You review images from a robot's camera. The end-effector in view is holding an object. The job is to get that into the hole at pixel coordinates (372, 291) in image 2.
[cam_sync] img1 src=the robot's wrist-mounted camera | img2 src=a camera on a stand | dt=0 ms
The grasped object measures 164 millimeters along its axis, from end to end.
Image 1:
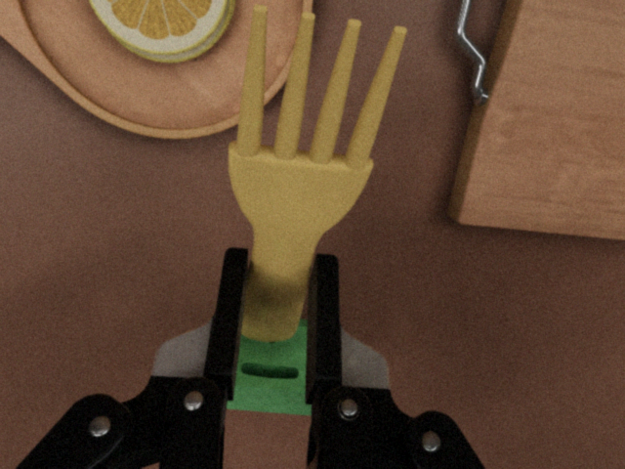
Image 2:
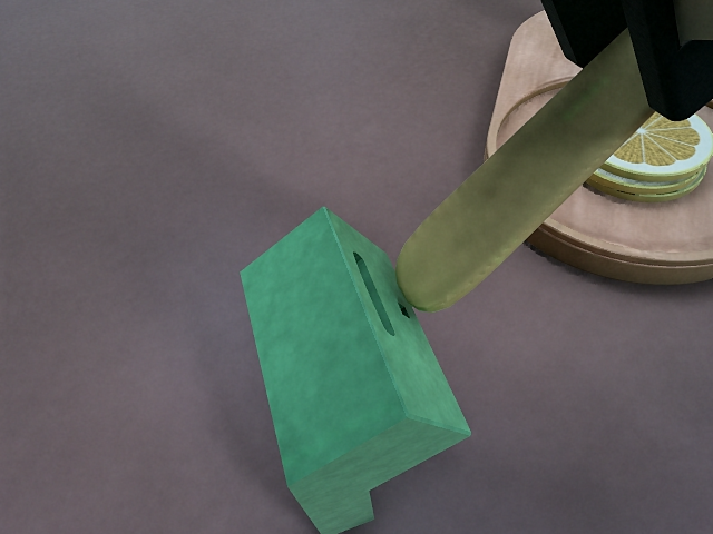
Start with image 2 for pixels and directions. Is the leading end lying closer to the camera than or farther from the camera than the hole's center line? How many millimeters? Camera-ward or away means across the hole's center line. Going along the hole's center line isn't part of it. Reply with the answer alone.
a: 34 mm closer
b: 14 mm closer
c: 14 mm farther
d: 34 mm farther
c

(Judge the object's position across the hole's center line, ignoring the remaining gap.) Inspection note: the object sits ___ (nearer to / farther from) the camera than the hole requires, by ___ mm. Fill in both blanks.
Farther from, 14 mm
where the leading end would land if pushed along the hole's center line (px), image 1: [265, 340]
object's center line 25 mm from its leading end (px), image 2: [471, 228]
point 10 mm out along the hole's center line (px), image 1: [273, 362]
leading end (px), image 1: [265, 338]
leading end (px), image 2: [403, 294]
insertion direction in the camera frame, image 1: [-0.22, 0.61, 0.76]
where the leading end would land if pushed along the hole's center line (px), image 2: [396, 298]

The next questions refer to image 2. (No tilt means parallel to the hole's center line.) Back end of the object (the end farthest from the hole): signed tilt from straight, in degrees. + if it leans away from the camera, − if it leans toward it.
-7°
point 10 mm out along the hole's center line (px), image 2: [405, 267]
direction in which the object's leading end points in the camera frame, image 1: [-0.15, 0.46, 0.88]
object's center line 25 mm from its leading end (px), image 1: [269, 322]
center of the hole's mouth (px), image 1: [270, 371]

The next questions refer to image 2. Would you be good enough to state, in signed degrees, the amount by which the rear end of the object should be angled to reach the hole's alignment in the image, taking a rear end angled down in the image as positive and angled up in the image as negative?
+9°

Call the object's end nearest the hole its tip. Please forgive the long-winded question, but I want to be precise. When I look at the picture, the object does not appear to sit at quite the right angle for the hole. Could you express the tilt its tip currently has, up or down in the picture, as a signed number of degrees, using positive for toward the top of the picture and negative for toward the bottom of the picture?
-9°
